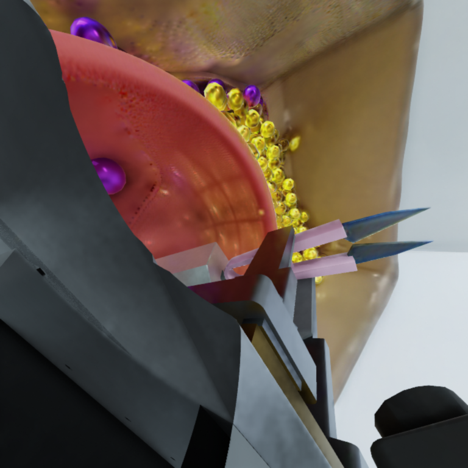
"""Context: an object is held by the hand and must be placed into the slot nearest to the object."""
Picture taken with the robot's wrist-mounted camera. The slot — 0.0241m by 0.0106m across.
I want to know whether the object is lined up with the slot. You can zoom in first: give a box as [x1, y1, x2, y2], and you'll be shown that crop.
[160, 180, 340, 360]
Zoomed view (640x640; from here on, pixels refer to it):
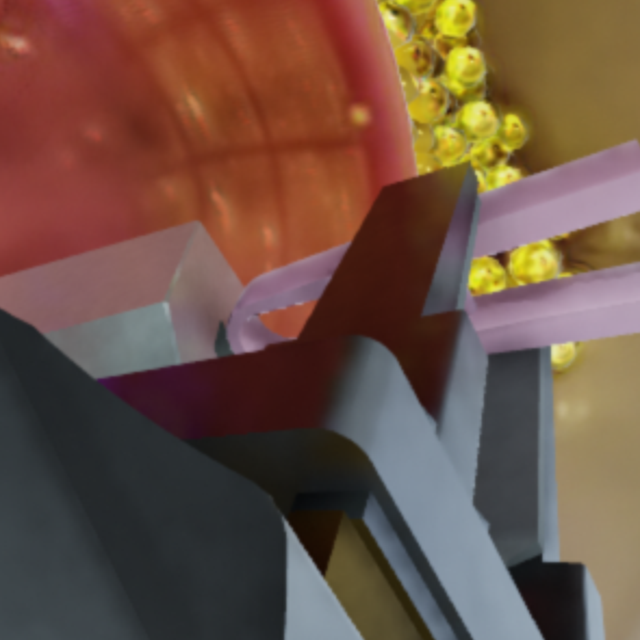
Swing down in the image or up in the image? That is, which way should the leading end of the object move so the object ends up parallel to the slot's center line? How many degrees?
1 degree down
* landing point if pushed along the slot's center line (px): (225, 339)
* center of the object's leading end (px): (239, 336)
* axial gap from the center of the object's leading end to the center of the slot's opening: 3 mm
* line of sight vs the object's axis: 58 degrees
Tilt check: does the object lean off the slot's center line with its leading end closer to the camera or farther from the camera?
farther
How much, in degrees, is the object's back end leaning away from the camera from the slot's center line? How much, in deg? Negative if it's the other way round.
-17
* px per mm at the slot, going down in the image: 5.1
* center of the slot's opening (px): (237, 381)
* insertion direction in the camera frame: [-0.95, 0.28, 0.17]
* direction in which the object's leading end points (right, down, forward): [-0.84, 0.30, 0.44]
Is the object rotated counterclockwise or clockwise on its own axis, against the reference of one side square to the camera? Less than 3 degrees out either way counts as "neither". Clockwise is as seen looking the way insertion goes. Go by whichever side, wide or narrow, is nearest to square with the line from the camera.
counterclockwise
